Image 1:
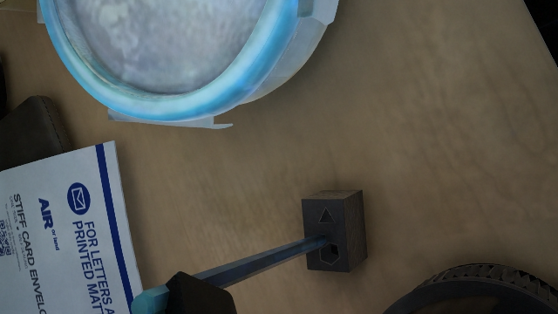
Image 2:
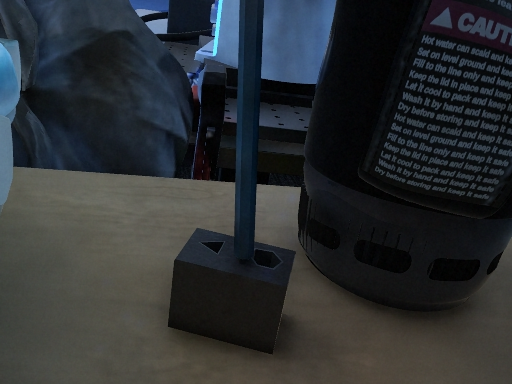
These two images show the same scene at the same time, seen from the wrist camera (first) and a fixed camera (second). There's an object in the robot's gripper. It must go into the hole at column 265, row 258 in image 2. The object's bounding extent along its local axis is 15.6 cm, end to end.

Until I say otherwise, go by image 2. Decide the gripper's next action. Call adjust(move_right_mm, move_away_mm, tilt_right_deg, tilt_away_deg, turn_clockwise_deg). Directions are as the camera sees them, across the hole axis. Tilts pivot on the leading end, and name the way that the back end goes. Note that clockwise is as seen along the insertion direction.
adjust(7.8, 3.0, 7, -9, 0)
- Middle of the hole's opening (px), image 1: (329, 253)
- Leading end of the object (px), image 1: (321, 240)
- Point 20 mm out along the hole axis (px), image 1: (313, 264)
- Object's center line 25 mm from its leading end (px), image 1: (305, 245)
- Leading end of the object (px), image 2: (243, 256)
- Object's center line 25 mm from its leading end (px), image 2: (245, 186)
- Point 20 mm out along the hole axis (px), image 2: (275, 208)
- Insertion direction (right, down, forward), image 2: [-0.15, 0.90, 0.41]
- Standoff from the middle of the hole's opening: 1.0 mm
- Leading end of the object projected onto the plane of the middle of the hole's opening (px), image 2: (243, 258)
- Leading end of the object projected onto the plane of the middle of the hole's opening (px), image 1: (321, 239)
